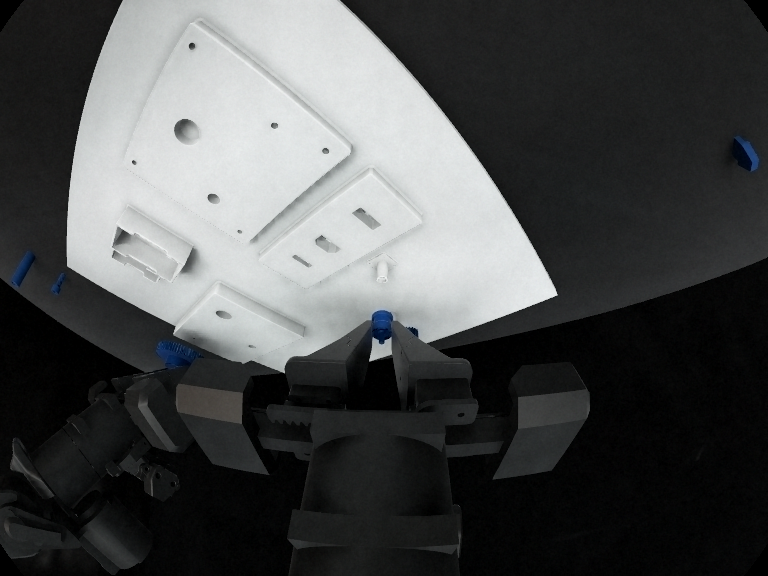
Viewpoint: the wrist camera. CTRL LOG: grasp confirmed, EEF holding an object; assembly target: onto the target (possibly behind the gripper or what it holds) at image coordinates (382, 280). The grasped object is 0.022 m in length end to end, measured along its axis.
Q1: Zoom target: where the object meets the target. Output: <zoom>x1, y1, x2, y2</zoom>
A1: <zoom>310, 240, 440, 370</zoom>
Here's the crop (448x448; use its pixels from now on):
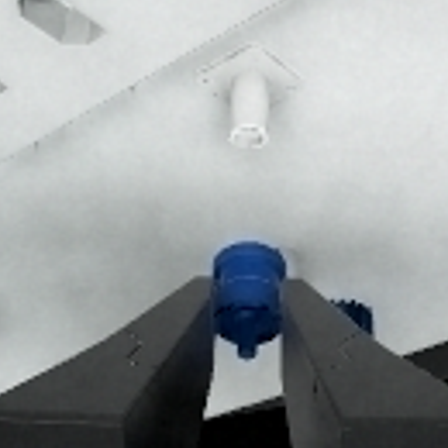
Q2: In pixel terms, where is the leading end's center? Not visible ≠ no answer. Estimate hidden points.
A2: [249, 266]
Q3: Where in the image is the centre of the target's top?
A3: [249, 138]
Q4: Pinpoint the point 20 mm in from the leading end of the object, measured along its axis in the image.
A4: [246, 346]
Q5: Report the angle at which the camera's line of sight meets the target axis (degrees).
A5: 53°
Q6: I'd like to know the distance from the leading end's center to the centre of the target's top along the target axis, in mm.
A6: 30.9 mm
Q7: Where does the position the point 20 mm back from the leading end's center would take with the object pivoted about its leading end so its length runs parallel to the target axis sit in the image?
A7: [247, 358]
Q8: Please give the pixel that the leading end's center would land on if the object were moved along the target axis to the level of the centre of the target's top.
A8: [252, 138]
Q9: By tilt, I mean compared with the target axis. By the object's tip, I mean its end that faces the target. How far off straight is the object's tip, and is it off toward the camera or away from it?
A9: 13°, away from the camera
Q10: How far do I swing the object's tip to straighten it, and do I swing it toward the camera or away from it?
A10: 13°, toward the camera
